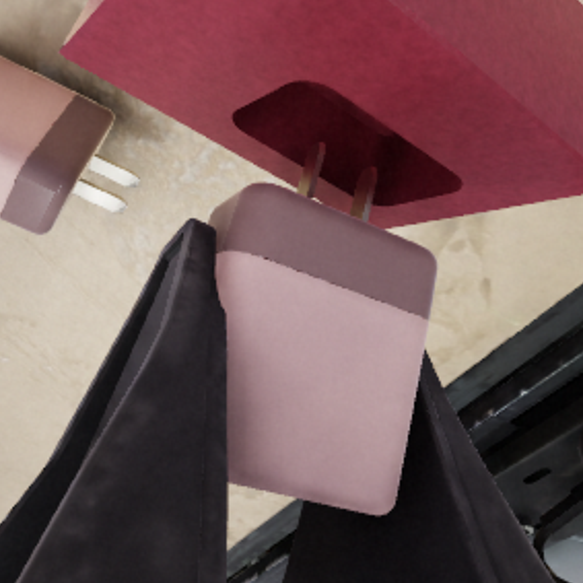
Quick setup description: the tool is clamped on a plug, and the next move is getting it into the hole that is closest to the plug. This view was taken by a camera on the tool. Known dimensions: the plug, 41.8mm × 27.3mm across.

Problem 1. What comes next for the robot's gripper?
Roll the plug 11° clockwise, as seen from its rear end. Then guide it straight in.
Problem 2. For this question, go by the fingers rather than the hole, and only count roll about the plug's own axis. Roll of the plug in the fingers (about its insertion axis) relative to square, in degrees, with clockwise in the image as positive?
-10°
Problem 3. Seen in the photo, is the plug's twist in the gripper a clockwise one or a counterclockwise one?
It's a counterclockwise twist.
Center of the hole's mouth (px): [347, 153]
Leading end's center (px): [344, 156]
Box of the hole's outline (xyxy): [220, 72, 475, 209]
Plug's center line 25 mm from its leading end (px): [315, 271]
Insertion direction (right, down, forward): [0.24, -0.86, 0.46]
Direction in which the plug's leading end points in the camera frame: [0.22, -0.87, 0.44]
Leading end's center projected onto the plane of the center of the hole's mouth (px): [345, 152]
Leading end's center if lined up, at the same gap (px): [346, 157]
